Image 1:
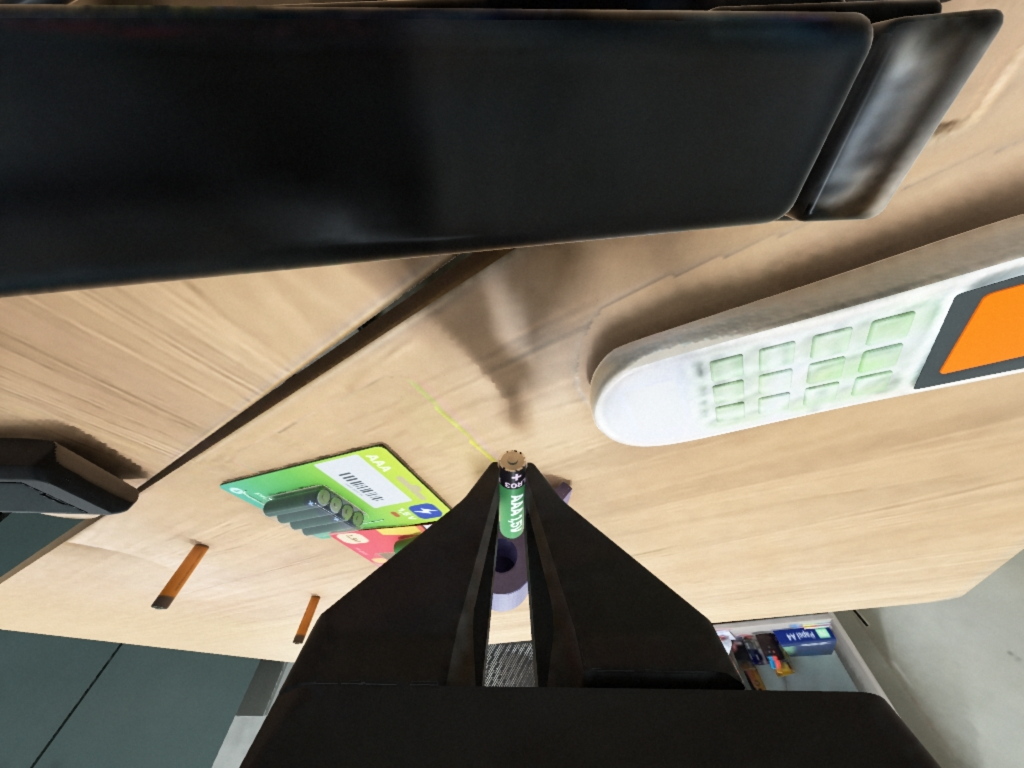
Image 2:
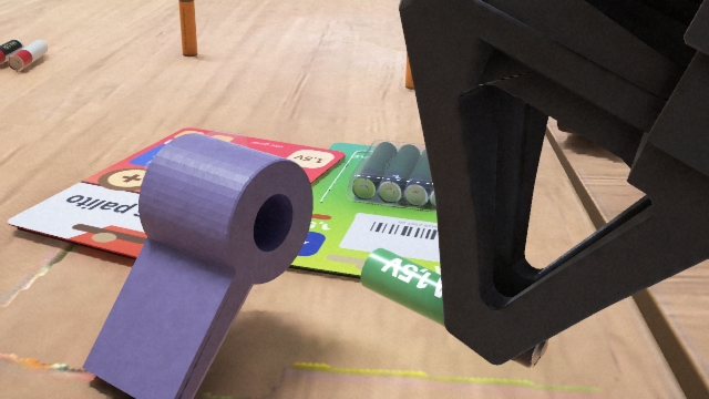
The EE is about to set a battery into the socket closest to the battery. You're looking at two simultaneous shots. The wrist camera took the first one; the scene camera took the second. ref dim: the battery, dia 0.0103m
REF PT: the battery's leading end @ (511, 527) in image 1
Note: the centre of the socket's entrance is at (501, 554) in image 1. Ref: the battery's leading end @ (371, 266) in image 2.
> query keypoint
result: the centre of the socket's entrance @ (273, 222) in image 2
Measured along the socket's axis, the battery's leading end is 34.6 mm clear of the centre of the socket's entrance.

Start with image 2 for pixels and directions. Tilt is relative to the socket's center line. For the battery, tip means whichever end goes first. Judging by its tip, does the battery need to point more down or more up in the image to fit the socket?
down
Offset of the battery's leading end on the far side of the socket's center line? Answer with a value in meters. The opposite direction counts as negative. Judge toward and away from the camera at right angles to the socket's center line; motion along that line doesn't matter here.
-0.004
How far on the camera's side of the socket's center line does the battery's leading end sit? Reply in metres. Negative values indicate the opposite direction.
0.004
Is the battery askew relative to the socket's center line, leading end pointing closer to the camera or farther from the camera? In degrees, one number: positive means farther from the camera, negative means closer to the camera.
-4
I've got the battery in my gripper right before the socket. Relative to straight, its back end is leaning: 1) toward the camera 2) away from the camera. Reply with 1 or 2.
2
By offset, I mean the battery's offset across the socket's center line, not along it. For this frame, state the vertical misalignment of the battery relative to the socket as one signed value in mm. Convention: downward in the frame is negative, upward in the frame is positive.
-2 mm
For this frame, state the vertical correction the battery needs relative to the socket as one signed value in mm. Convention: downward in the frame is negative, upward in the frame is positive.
+2 mm
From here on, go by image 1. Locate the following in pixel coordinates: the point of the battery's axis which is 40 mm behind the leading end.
(512, 466)
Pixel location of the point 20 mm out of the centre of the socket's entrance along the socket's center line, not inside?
(501, 539)
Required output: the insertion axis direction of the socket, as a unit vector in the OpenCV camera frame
[-0.01, 0.74, 0.68]
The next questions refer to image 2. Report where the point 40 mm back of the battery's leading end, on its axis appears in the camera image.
(525, 340)
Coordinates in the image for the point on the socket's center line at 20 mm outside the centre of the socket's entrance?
(334, 244)
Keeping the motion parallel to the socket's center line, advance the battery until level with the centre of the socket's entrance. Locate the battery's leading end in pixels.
(262, 227)
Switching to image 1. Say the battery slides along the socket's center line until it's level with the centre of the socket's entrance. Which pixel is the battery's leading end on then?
(510, 555)
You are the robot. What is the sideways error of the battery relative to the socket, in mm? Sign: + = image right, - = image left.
+5 mm
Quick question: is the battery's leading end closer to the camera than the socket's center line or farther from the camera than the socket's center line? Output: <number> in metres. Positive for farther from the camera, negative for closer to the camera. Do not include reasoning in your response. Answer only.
-0.001
